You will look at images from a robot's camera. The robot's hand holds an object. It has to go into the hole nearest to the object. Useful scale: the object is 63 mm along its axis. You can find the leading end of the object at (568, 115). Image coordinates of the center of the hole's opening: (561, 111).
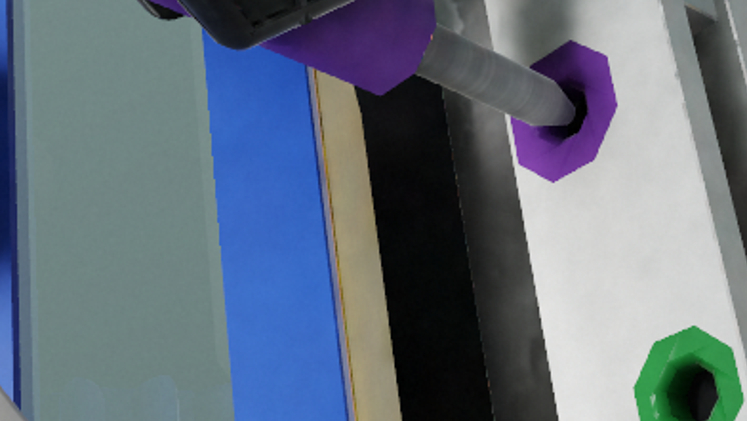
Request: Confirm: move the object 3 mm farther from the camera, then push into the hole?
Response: No. Tilt the object's back end 3.3° down in the image, pivoting on its leading end. Then make that move, and slide it straight in.
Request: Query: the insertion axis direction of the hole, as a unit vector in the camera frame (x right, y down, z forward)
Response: [0.66, 0.16, 0.73]
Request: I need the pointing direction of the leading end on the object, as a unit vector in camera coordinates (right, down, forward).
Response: [0.65, 0.22, 0.72]
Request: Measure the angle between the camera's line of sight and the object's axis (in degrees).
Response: 46.5
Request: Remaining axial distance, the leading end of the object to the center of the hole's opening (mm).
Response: 1 mm
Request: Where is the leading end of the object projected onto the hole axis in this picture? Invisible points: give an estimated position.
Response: (555, 108)
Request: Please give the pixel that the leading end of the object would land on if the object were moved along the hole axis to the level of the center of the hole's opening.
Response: (574, 117)
